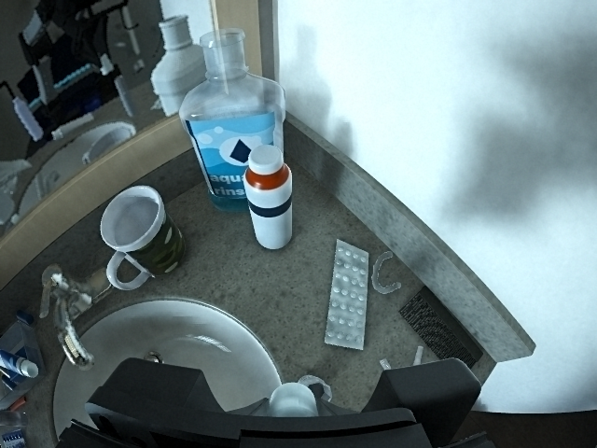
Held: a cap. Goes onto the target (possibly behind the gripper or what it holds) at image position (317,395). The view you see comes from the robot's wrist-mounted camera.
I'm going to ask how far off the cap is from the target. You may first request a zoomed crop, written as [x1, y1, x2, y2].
[220, 308, 360, 448]
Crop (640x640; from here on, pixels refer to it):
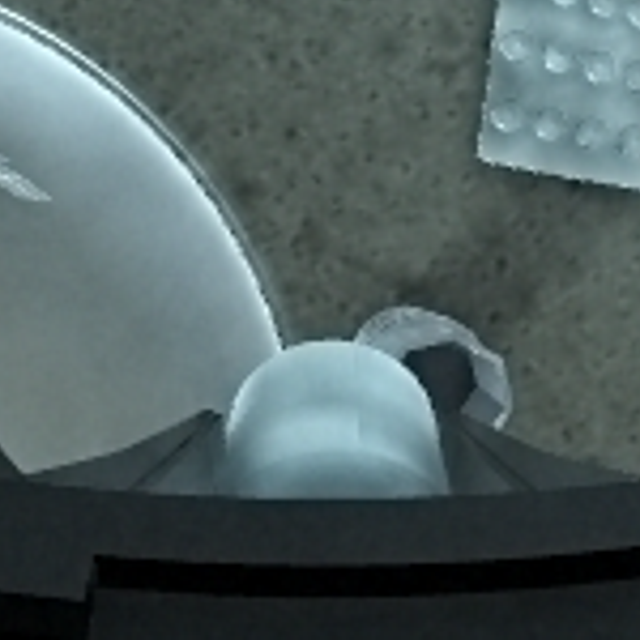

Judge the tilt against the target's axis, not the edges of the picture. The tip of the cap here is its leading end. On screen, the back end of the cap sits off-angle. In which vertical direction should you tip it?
Up

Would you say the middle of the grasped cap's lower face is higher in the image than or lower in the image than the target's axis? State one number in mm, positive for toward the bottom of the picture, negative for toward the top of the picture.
0.9

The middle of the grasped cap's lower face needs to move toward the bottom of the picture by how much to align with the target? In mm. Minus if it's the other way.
-0.9

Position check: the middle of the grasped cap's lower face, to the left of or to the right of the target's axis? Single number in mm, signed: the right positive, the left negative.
-19.4

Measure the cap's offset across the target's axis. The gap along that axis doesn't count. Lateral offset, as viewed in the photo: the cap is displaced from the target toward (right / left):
Left
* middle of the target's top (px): (444, 397)
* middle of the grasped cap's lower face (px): (331, 424)
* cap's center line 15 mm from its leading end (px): (332, 462)
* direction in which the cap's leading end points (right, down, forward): [-0.02, 0.29, 0.96]

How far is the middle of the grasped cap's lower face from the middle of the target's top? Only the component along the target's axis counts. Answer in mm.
Unclear from nearly end-on: about 12 to 35 mm. A side view would settle it.
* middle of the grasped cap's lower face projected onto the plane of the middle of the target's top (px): (331, 403)
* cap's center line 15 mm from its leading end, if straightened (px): (331, 437)
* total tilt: 15°
